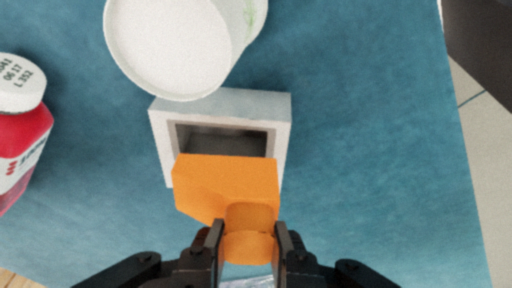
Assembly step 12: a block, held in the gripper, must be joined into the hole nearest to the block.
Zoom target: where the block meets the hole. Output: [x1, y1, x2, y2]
[130, 70, 310, 250]
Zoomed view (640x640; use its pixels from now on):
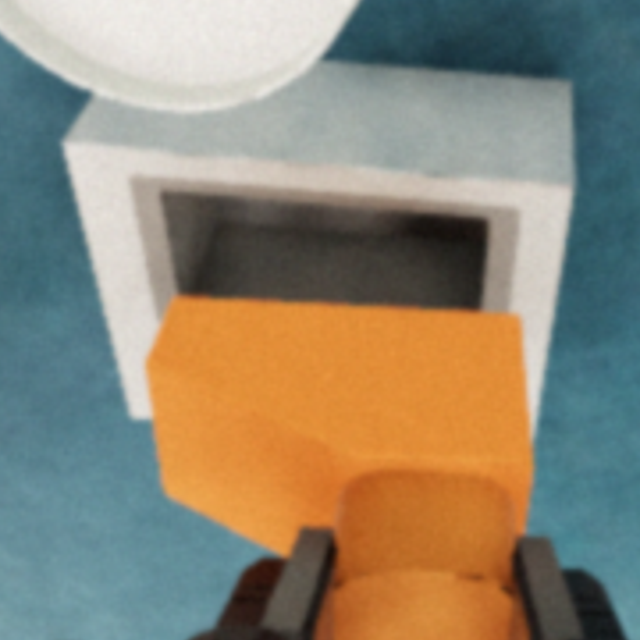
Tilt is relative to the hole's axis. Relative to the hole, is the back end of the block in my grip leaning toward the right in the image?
Yes
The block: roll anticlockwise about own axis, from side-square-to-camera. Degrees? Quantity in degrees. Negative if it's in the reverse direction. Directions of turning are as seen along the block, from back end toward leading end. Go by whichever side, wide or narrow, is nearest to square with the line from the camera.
6
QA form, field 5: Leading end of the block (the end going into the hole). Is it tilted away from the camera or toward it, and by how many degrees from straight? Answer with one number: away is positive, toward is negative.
8°
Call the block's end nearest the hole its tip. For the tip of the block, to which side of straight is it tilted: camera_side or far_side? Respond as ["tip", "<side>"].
["tip", "far_side"]
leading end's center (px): [347, 372]
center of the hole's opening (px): [326, 269]
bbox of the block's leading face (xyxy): [170, 295, 522, 441]
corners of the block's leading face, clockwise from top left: [170, 295], [522, 313], [506, 441], [186, 426]
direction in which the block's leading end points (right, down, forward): [0.01, -0.56, 0.83]
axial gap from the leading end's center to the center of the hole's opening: 27.9 mm
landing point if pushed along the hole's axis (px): [367, 275]
